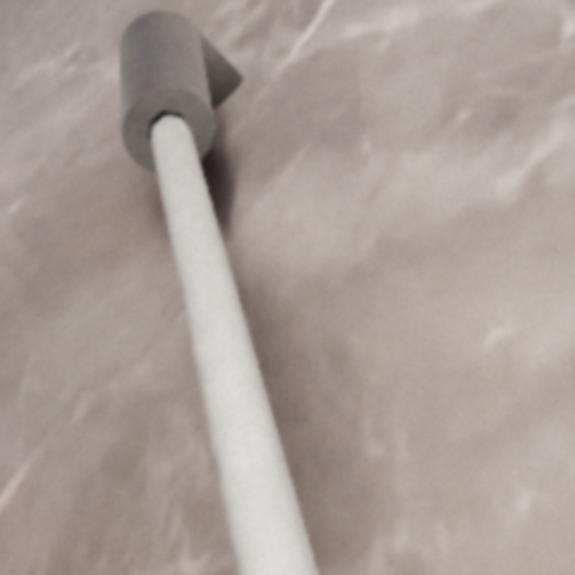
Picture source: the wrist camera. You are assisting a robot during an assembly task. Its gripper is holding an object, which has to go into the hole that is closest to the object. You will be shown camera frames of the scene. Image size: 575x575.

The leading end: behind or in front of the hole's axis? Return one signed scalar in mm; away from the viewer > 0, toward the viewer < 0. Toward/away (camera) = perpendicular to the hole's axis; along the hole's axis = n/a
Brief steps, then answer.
Leading end at (167,120), hole at (168,131)
Gap along the axis ≈ 2.0 mm
Pushed straight in, it lands at (166,115)
Its miss has a component of 15.2 px toward the viewer
Scale that way ≈ 5.79 px/mm
Offset = 15.2 / 5.79 = 2.6 mm
Final answer: -2.6

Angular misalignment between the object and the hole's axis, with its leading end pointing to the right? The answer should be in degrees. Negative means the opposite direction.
-3

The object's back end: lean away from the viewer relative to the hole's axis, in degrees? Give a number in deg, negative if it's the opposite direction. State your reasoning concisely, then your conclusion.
If it were straight, the object would be seen about 24° from end-on
It's seen about 17° from end-on
Its back end leans 24 - 17 = 7° toward the viewer, so its leading end points away from the viewer
Final answer: -7

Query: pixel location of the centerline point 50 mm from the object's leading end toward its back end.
(194,235)

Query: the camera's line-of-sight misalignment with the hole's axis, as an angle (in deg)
24°

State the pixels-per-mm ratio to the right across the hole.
6.1
